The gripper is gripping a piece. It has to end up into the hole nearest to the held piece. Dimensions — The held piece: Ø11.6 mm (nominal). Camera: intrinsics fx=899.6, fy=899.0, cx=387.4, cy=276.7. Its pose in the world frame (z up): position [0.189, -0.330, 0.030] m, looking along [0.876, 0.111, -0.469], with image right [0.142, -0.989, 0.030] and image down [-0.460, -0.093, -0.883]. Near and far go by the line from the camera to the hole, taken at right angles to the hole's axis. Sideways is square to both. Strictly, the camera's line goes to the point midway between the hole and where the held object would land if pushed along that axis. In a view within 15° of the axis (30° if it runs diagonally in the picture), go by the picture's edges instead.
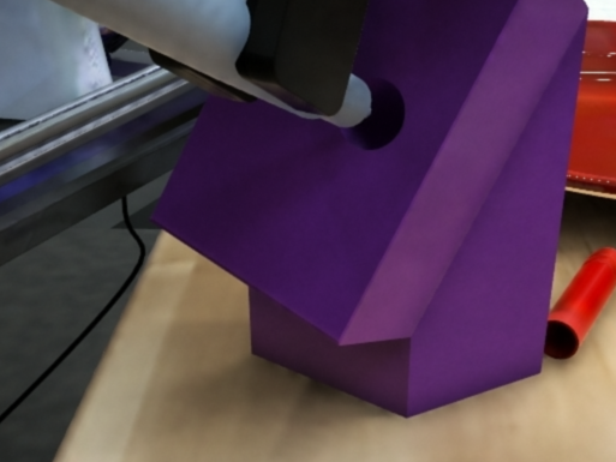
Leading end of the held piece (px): (366, 112)
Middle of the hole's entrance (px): (371, 113)
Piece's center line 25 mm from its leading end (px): (307, 80)
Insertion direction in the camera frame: [0.38, 0.02, 0.92]
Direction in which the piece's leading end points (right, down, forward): [0.36, 0.03, 0.93]
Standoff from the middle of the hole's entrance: 0.002 m
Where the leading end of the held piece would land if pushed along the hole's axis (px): (371, 114)
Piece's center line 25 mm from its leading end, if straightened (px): (305, 83)
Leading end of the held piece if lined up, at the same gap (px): (366, 111)
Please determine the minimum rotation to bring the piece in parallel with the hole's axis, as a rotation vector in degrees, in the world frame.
[-1, -1, -1]
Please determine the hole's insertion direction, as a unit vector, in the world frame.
[0.86, -0.27, -0.44]
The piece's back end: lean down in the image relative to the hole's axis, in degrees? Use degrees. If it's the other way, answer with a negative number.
-1
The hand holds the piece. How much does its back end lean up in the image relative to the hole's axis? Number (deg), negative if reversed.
1
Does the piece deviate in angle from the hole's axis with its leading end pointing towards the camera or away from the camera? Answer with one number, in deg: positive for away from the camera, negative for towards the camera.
0
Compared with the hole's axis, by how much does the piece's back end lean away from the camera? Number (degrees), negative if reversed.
0
